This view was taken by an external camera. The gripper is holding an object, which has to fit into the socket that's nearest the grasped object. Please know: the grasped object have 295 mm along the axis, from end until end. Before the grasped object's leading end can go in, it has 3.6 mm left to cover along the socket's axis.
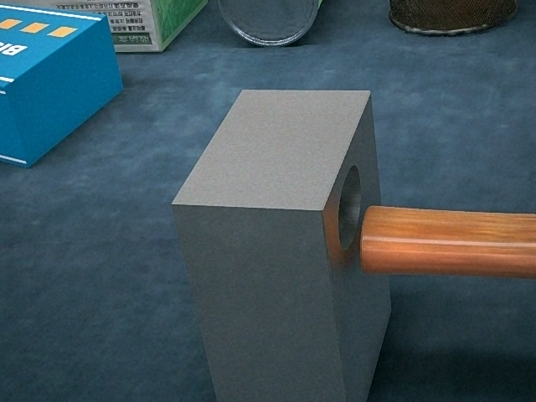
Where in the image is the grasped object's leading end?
(364, 239)
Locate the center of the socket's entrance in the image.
(350, 207)
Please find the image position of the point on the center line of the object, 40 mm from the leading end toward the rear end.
(481, 243)
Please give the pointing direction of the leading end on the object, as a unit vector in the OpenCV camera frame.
[-0.98, -0.03, 0.21]
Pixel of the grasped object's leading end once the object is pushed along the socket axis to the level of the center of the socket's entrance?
(354, 239)
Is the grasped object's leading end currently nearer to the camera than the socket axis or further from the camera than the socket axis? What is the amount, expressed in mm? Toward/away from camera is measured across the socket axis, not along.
further, 9 mm
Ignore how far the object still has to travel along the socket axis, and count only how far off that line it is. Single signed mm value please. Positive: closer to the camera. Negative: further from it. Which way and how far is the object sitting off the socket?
-9
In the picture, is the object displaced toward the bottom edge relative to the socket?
Yes
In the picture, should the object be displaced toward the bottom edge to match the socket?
No
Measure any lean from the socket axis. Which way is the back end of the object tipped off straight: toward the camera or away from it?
The back end is tipped away from the camera.
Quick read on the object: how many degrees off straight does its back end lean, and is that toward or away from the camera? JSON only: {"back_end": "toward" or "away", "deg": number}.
{"back_end": "away", "deg": 5.5}
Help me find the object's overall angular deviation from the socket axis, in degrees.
5.6 deg
